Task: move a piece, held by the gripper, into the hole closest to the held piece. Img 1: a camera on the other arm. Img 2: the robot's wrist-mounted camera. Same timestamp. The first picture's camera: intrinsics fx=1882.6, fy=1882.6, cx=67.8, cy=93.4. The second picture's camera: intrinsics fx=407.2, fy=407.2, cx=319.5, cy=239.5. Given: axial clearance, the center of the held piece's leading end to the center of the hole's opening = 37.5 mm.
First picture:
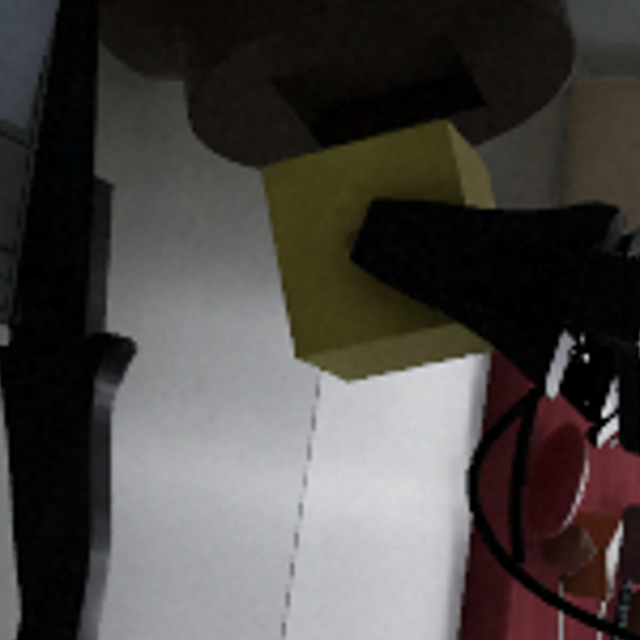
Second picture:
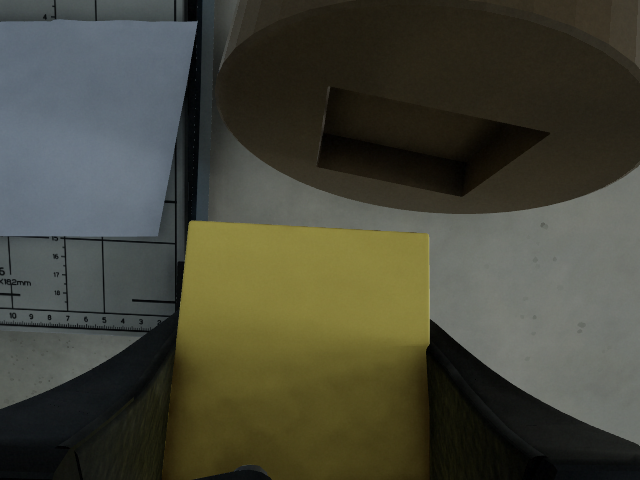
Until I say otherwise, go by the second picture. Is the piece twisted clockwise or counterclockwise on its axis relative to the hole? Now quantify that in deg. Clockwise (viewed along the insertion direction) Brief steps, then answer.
Across its leading end, its midline runs from (212,240) to (400,249)
Matched to the hole, that would run from (212,240) to (400,249)
So it's rolled about 0°
Answer: 0°

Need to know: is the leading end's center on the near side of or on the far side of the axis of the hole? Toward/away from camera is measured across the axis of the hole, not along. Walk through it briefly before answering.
The second picture: leading end at (307,245), hole at (409,153)
The first picture: leading end at (375,164), hole at (381,92)
Let g be the gap along the axis, d the offset away from the second picture's camera, and s the offset to the right in the second picture
s ≈ -27.4 mm
In the second picture it looks 32.1 mm out along the axis: 0.91 g + 0.42 d + 0.04 s = 32.1
In the first picture it looks -5.9 mm across the axis (right is positive): -0.96 d + 0.28 s = -5.9
Solving: g = 37.3 mm, d = -1.8 mm
Answer: near side

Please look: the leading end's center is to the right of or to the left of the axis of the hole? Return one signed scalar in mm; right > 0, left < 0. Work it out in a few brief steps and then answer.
Leading end at (307,245), hole at (409,153)
Gap along the axis ≈ 37.5 mm
Pushed straight in, it lands at (329,138)
Its miss has a component of 81.4 px left
Scale that way ≈ 2.97 px/mm
Offset = 81.4 / 2.97 = 27.4 mm
Answer: -27.4

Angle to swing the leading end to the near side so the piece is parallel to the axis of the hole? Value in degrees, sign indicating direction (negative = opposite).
-1

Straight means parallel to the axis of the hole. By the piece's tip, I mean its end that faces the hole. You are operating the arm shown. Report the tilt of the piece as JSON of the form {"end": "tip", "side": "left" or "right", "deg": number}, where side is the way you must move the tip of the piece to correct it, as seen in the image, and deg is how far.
{"end": "tip", "side": "right", "deg": 9}
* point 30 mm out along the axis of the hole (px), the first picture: (396,173)
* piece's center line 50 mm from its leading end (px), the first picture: (408,318)
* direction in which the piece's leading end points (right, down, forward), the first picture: [-0.15, -0.93, 0.33]
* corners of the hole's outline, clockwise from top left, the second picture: (327,85), (551,133), (461,197), (316,166)
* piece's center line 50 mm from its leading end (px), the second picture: (299,410)
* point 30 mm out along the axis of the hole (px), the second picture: (395,239)
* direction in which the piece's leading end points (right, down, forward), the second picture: [0.04, -0.98, 0.18]
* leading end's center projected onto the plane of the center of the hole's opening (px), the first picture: (356,60)

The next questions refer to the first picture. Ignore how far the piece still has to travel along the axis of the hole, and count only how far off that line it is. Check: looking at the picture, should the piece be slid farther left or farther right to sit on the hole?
Farther right

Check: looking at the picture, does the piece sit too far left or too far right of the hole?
Too far left

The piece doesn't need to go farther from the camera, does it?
Yes, it does.
